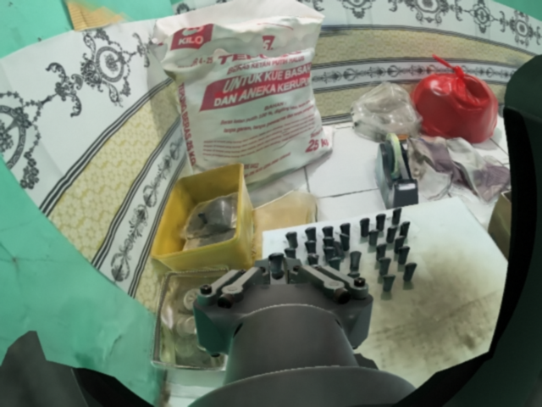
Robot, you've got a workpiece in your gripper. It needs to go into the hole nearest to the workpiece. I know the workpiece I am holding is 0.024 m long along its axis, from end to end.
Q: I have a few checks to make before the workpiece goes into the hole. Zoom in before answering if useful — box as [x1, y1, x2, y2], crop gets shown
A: [230, 220, 330, 320]
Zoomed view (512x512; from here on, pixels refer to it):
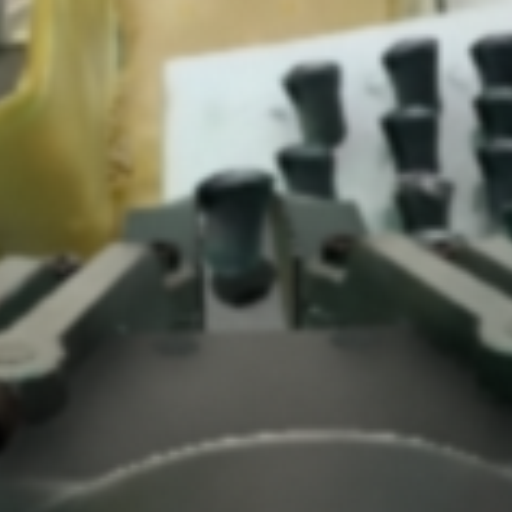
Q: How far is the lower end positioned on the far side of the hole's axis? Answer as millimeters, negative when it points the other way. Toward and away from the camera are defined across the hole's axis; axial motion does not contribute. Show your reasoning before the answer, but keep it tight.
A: Lower end at [232, 253], hole at [243, 279]
Gap along the axis ≈ 20.6 mm
Pushed straight in, it lands at [253, 306]
Its miss has a component of 28.7 px closer to the camera
Scale that way ≈ 4.15 px/mm
Offset = 28.7 / 4.15 = 6.9 mm
=> -6.9
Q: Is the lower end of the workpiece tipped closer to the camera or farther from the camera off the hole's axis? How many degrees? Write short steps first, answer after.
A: Lower end at [232, 253]
20 mm back along its center line: [234, 192]
If it were straight, that would be at [210, 194]
The difference has a component of 5.7 px closer to the camera
At about 4.55 px/mm, that's 5.7 / 4.55 = 1.3 mm
Its top leans asin(1.3 / 20) = 4° that way, so its lower end points farther from the camera
=> 4° farther
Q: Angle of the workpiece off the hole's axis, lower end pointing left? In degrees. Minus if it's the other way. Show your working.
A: Lower end at [232, 253]
20 mm back along its center line: [234, 192]
If it were straight, that would be at [210, 194]
The difference has a component of 23.5 px right
At about 5.71 px/mm, that's 23.5 / 5.71 = 4.1 mm
Its top leans asin(4.1 / 20) = 12° that way, so its lower end points left
=> 12
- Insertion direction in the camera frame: [0.21, 0.72, 0.66]
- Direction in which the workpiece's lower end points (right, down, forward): [0.00, 0.74, 0.68]
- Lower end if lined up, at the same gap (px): [222, 225]
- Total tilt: 12°
